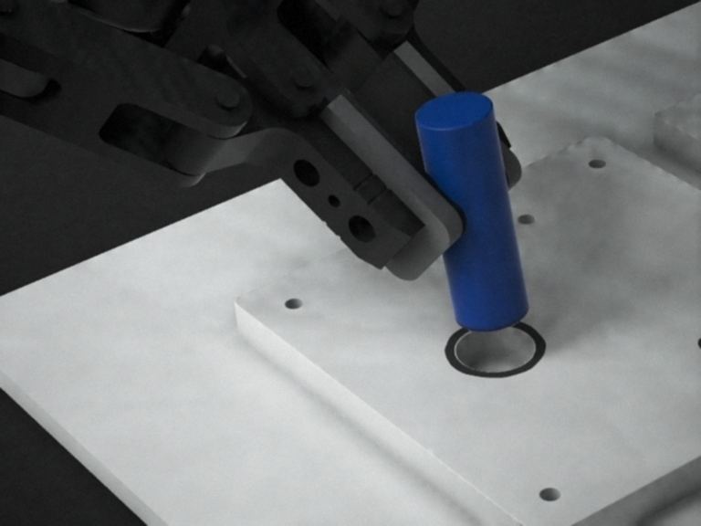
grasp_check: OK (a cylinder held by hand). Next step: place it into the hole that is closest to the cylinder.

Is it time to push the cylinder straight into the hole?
Not yet. Swing the cylinder's top 7° to the right and 2° nearer to the camera, pivoting on its leading end. Then guide it straight in.
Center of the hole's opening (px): x=495, y=348
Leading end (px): x=492, y=312
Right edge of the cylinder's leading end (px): x=529, y=307
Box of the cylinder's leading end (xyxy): [455, 292, 529, 333]
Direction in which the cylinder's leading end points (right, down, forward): [0.19, 0.85, 0.50]
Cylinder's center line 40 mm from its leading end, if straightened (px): x=485, y=150
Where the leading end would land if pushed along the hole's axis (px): x=493, y=348
